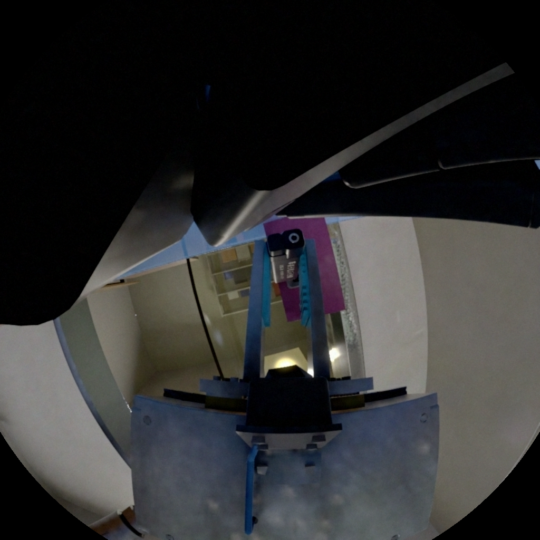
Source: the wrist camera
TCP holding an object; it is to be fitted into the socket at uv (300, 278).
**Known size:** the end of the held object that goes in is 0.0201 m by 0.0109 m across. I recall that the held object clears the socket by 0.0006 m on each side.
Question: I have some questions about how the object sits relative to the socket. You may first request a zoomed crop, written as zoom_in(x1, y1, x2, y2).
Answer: zoom_in(240, 220, 340, 320)
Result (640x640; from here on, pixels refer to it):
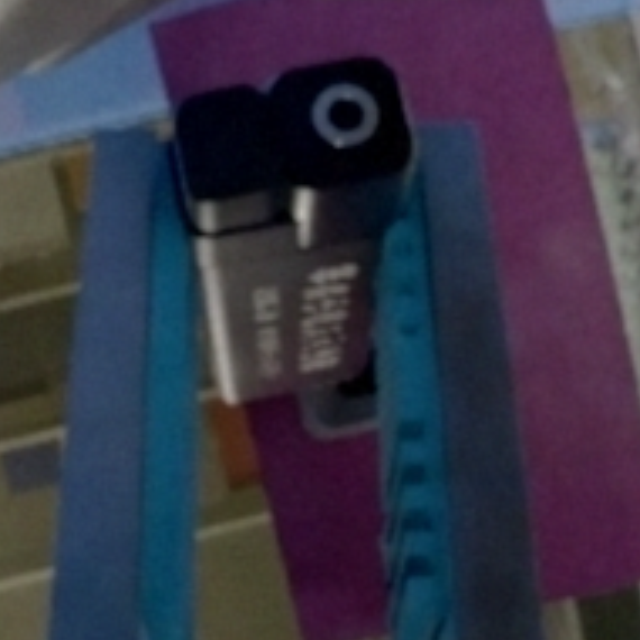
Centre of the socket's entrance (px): x=385, y=372
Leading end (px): x=286, y=352
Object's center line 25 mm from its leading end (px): x=286, y=303
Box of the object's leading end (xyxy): [205, 300, 368, 406]
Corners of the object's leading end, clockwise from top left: x=205, y=328, x=351, y=300, x=368, y=377, x=220, y=406
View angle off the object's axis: 13.4 degrees
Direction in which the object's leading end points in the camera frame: [0.06, 0.26, 0.96]
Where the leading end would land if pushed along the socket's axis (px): x=290, y=348
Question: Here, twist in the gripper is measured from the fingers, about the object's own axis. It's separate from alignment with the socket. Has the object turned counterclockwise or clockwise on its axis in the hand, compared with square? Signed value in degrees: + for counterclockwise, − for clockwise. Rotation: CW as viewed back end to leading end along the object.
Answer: 10.5
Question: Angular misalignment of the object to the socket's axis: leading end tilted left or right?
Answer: Left
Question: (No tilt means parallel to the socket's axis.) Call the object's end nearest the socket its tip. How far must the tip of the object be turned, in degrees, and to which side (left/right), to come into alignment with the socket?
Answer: 6.7 degrees, right
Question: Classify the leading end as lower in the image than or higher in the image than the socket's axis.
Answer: Higher
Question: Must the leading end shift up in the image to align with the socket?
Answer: No
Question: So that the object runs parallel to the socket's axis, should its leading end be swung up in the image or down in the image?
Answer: Up
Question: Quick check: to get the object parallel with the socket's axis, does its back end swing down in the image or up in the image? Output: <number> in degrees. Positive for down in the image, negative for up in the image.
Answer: 20.1
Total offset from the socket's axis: 13.4 mm
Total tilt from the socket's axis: 21.3 degrees
